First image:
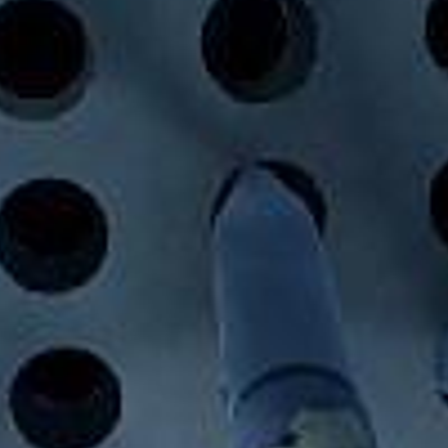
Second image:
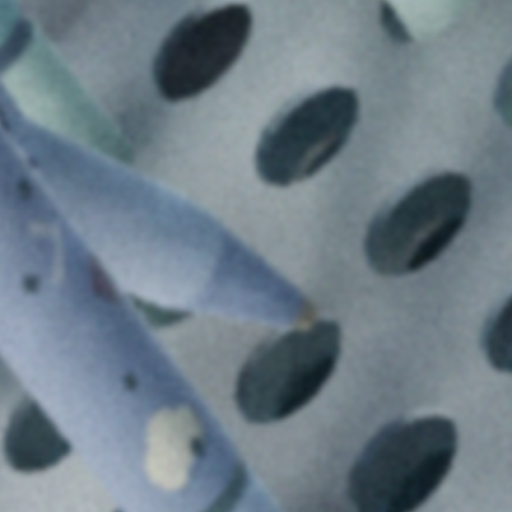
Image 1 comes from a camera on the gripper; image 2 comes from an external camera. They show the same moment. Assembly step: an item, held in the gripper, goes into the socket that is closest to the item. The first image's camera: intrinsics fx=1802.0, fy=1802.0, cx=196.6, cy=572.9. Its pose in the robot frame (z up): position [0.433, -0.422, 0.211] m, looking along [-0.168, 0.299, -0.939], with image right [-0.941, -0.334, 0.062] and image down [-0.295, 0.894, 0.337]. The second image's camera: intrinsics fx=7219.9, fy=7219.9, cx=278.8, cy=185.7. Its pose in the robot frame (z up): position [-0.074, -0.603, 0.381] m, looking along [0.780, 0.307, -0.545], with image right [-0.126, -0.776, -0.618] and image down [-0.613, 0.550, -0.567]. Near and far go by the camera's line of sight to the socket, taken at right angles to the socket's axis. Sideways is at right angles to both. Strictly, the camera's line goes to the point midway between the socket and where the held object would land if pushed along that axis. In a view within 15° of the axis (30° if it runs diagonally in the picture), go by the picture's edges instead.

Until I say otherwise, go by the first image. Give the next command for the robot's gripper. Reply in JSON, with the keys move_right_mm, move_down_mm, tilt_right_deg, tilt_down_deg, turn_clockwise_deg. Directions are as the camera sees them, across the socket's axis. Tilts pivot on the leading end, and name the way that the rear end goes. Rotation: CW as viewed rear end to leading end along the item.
{"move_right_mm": 1.7, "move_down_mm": 4.5, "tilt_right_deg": 1, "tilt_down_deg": -15, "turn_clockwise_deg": 0}
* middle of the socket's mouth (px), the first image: [269, 219]
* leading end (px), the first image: [253, 174]
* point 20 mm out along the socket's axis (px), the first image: [291, 252]
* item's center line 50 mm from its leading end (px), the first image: [299, 423]
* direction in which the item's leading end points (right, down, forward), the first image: [-0.04, -0.56, 0.83]
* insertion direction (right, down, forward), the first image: [-0.06, -0.34, 0.94]
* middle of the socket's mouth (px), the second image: [288, 368]
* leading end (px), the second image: [310, 317]
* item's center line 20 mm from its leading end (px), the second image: [130, 232]
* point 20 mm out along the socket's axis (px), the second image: [144, 239]
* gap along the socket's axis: 1 mm
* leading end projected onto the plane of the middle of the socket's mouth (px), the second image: [316, 322]
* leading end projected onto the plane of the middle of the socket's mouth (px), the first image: [252, 173]
